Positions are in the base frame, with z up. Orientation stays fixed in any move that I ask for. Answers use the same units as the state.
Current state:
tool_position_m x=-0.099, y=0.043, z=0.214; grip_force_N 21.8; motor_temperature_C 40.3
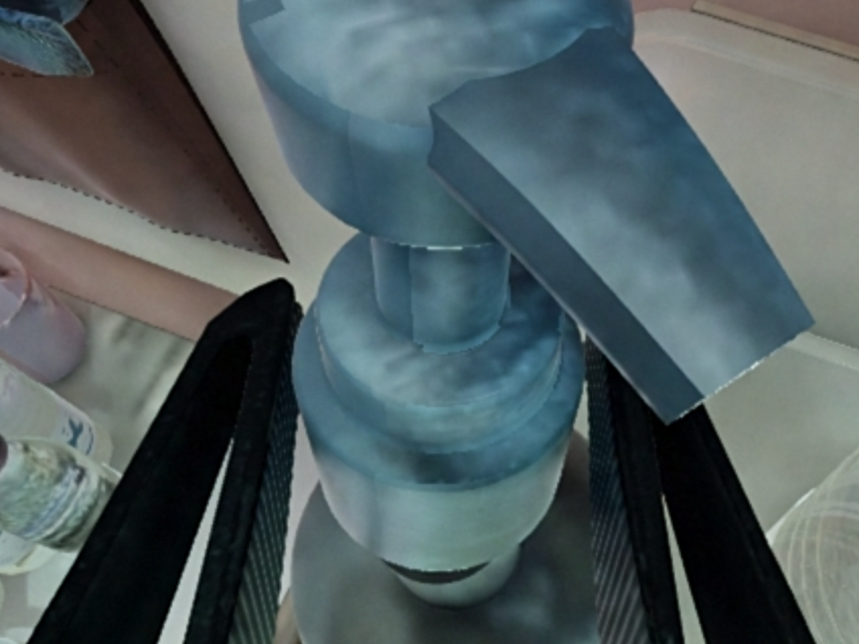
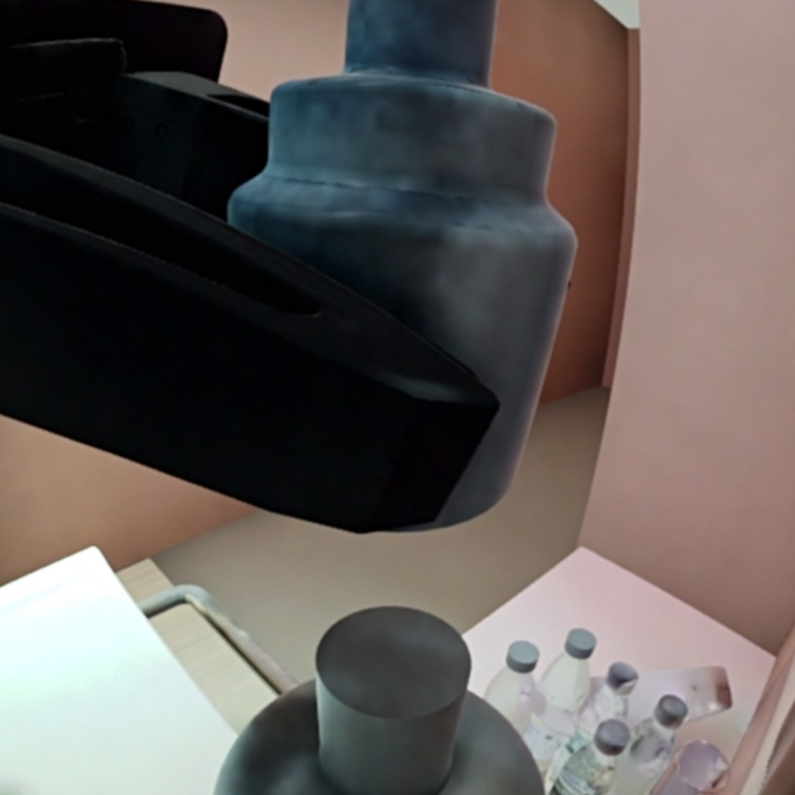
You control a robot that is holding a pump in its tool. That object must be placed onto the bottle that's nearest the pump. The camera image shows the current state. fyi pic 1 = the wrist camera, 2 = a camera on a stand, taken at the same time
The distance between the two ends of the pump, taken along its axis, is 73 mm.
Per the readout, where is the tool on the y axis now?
0.043
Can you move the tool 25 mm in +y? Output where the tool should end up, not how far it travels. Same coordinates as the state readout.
x=-0.099, y=0.068, z=0.214
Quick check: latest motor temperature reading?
40.3 C
